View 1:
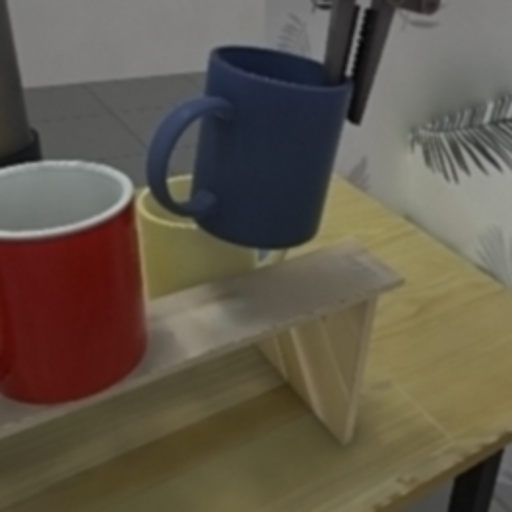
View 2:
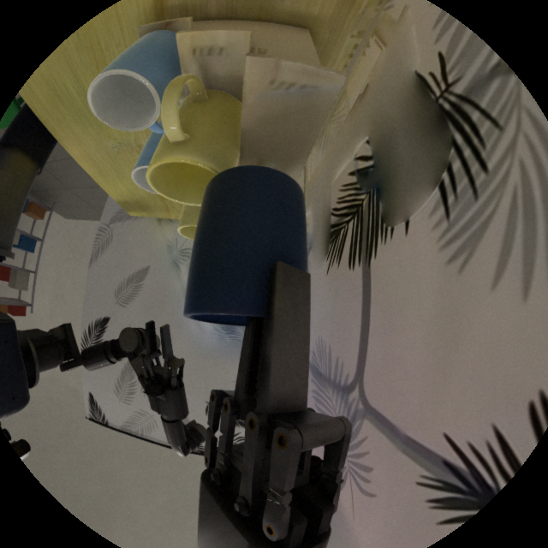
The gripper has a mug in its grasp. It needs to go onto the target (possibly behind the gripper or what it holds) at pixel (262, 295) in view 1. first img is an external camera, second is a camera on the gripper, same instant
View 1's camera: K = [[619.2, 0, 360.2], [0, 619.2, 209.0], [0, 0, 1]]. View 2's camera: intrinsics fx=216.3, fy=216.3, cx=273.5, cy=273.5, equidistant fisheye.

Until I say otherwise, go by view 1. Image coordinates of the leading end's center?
(254, 219)
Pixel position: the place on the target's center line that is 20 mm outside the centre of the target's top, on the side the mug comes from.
(263, 269)
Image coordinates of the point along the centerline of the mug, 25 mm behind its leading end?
(261, 182)
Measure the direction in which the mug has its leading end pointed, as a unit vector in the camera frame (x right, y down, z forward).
[-0.23, 0.89, 0.40]
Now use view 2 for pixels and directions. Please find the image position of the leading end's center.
(254, 198)
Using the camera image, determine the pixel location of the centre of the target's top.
(273, 153)
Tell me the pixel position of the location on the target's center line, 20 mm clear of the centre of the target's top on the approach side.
(271, 170)
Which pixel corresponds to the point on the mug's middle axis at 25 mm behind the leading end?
(252, 225)
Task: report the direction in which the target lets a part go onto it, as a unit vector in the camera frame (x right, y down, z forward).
[0.11, -0.98, 0.17]
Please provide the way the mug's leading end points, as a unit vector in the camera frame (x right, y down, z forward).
[0.03, -0.95, 0.31]
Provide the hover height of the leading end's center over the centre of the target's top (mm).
50.8
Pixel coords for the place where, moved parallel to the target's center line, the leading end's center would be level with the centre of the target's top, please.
(262, 152)
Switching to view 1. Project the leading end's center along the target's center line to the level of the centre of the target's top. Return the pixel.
(254, 287)
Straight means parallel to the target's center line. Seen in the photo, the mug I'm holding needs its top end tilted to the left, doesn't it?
Yes
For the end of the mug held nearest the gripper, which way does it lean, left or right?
right
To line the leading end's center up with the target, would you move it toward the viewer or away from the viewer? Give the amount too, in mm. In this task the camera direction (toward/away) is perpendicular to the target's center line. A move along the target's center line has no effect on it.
9.0 mm toward
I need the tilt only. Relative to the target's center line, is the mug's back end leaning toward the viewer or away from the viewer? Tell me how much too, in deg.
2° away
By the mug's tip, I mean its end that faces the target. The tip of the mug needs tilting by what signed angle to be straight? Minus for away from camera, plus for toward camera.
-2°
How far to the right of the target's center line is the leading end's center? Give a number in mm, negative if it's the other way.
-5.2
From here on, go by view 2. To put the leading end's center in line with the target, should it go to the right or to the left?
Right
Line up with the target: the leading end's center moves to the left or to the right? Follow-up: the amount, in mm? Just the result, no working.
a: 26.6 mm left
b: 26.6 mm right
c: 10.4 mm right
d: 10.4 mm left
c
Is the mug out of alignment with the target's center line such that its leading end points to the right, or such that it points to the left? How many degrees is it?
3° left
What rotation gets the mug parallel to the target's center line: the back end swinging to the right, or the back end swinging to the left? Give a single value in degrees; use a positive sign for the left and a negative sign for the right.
3
